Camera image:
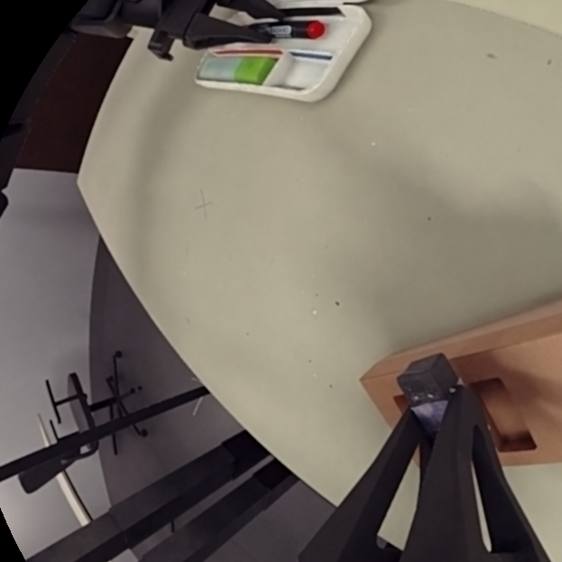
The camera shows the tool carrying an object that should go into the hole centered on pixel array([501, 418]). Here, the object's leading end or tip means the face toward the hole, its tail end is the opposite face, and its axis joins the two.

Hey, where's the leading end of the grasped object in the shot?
(451, 397)
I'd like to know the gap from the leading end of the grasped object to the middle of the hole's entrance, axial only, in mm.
15 mm
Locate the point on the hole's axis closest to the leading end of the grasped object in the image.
(491, 441)
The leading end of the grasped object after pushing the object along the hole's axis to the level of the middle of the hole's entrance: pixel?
(465, 376)
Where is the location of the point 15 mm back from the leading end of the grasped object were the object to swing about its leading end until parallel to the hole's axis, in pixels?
(435, 422)
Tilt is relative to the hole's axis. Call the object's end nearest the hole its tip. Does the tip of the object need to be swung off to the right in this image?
Yes.
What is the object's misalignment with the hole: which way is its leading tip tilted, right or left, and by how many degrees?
Left, 5 degrees
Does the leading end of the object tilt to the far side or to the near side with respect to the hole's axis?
Far side
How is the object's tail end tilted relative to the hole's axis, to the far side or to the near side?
Near side
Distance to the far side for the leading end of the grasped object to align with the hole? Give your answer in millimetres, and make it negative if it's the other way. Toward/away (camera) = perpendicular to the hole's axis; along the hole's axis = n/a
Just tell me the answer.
13
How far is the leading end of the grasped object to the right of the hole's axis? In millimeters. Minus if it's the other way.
-23
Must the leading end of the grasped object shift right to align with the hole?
Yes
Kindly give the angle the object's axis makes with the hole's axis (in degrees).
6°
